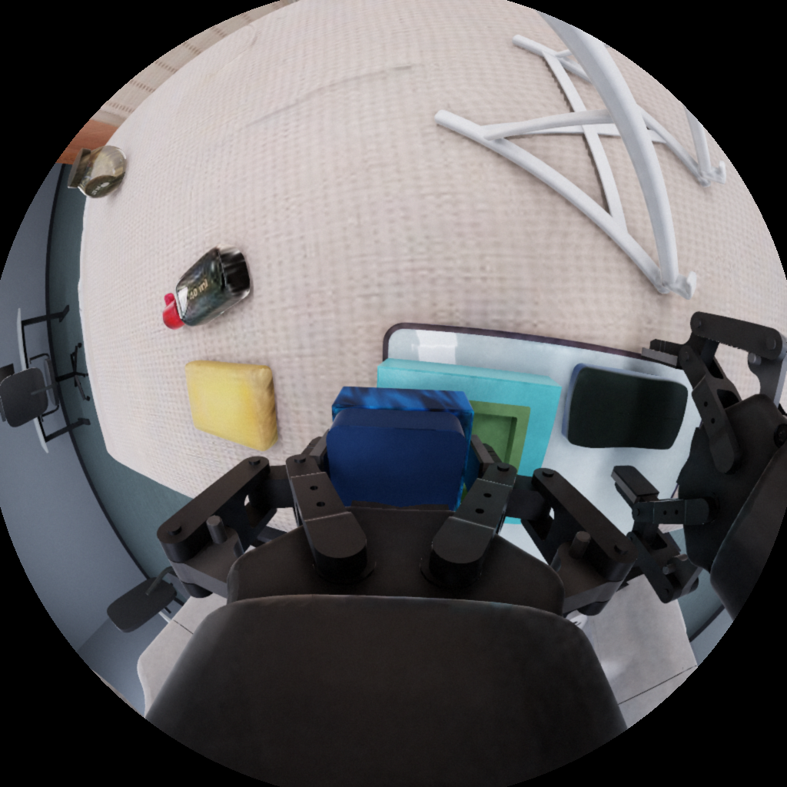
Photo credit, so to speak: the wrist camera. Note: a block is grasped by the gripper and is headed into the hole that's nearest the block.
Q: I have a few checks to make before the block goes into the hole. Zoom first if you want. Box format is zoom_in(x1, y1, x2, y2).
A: zoom_in(220, 230, 630, 640)
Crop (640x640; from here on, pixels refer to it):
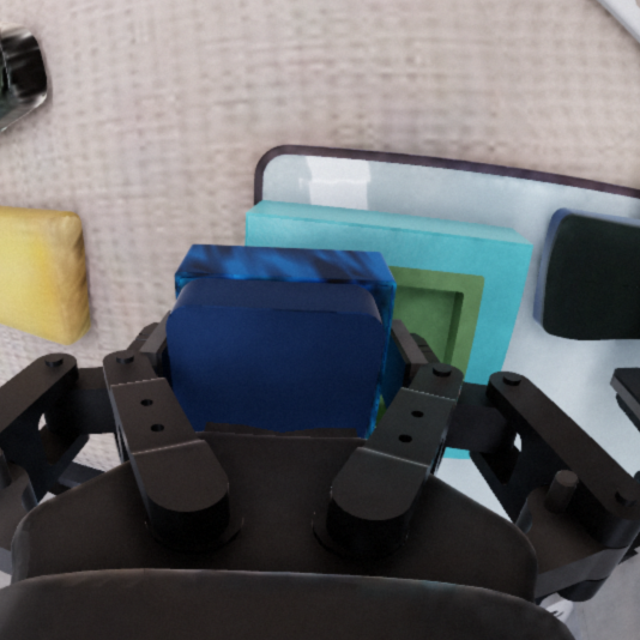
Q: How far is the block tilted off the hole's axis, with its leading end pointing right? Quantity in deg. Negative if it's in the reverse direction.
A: -10
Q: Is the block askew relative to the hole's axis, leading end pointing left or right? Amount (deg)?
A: Left, 10°
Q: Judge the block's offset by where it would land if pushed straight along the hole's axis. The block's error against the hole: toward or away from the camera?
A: Toward
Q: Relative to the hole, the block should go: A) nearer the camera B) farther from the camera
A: B
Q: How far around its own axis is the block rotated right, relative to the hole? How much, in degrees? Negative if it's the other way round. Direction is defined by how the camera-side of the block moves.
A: 0
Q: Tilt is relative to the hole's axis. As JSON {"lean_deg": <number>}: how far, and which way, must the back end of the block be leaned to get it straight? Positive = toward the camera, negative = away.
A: {"lean_deg": 4}
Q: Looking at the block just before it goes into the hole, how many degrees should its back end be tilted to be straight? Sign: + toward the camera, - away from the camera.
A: +4°
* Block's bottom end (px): [285, 330]
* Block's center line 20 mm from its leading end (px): [285, 362]
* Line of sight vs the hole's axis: 30°
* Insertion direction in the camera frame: [0.21, -0.29, 0.93]
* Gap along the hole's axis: 18 mm
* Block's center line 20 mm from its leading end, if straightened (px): [274, 357]
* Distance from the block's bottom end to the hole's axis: 38 mm
